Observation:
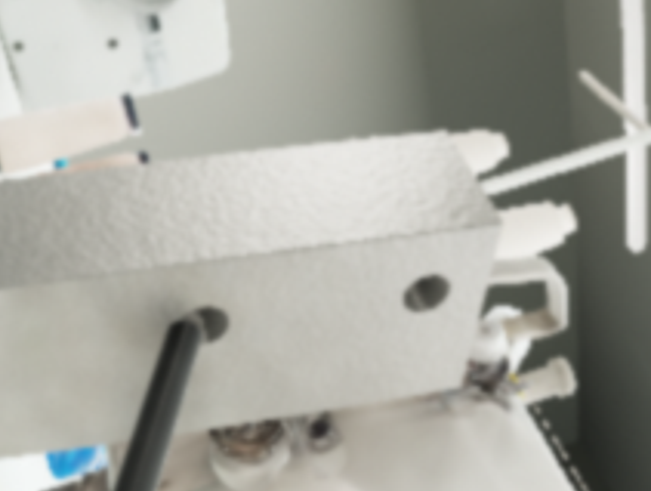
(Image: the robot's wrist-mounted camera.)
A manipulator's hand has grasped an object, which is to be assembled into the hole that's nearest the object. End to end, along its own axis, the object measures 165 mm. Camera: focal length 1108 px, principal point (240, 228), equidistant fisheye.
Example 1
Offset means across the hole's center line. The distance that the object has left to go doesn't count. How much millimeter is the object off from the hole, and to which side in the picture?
4 mm to the left

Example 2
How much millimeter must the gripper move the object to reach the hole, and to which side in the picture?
4 mm to the right

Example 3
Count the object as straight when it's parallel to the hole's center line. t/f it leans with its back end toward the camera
true

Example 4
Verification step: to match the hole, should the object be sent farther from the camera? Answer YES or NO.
YES

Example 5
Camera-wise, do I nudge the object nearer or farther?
farther

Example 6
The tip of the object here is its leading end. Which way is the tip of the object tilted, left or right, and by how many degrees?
Right, 21 degrees

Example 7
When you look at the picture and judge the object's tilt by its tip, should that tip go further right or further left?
The tip should go further left.

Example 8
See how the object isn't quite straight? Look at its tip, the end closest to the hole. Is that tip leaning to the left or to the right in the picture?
Right
